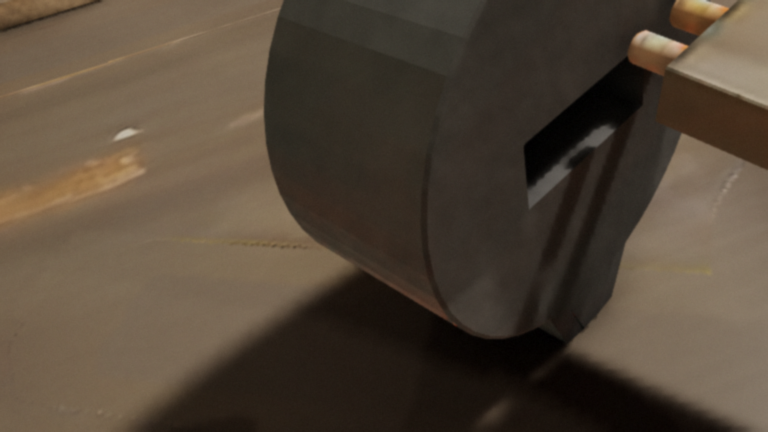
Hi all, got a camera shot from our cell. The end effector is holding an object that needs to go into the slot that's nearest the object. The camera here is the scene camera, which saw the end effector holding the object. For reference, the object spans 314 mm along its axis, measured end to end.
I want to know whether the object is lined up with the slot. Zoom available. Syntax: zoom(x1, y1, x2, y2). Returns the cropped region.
zoom(388, 0, 768, 380)
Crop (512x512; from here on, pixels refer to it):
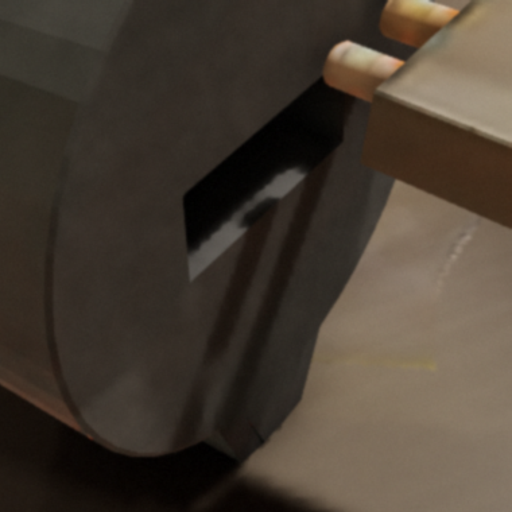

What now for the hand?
Tilt the object's back end 5° toward the top of the picture and 5° to the near side, pivoting on its leading end. Shift the object 2.70 cm toward the bottom of the picture and 1.22 cm to the near side. Then push it straight in.
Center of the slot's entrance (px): [269, 166]
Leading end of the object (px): [361, 36]
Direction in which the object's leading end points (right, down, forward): [-0.72, -0.45, 0.52]
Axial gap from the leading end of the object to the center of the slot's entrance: 0.24 cm
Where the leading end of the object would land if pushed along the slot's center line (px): [349, 33]
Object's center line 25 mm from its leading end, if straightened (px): [493, 69]
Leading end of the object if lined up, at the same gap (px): [281, 170]
